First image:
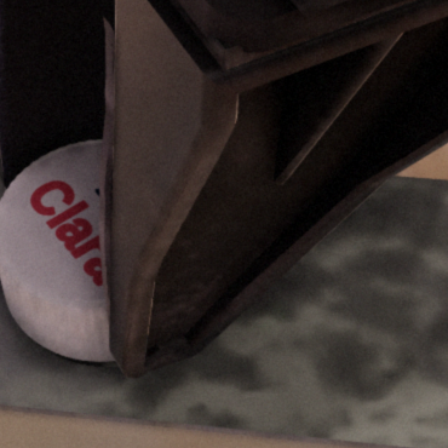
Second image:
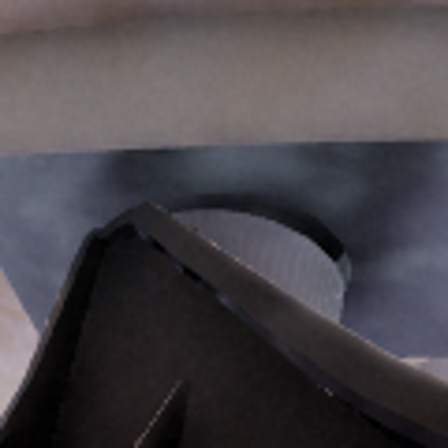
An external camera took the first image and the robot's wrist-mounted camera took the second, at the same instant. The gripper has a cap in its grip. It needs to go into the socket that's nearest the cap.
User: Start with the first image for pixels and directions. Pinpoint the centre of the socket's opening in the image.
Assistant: (110, 278)
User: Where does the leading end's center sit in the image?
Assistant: (107, 271)
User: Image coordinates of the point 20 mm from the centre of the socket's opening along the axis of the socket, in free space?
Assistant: (107, 191)
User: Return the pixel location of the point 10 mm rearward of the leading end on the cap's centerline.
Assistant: (98, 231)
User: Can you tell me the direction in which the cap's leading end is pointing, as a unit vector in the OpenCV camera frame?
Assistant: [0.19, 0.60, 0.77]
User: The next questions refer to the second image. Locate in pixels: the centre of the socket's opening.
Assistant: (238, 269)
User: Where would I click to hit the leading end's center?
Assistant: (235, 279)
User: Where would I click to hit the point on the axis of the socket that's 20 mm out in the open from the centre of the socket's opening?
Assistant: (223, 392)
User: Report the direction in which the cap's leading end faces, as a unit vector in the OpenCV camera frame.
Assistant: [0.17, -0.81, 0.57]
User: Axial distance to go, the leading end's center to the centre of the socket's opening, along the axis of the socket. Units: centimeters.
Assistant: 0.18 cm
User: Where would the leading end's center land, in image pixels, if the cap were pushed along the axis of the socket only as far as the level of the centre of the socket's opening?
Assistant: (236, 269)
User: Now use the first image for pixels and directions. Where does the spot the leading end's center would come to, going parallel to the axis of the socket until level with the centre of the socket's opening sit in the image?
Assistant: (107, 278)
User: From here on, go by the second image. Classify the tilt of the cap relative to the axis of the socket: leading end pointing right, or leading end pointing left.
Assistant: Right
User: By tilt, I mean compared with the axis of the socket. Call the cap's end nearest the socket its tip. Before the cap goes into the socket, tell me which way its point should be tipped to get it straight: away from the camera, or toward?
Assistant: Away
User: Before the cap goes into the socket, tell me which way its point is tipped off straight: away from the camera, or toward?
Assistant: Toward
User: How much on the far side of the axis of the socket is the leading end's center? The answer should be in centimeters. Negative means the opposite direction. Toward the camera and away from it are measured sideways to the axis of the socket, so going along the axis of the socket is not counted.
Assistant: 0.03
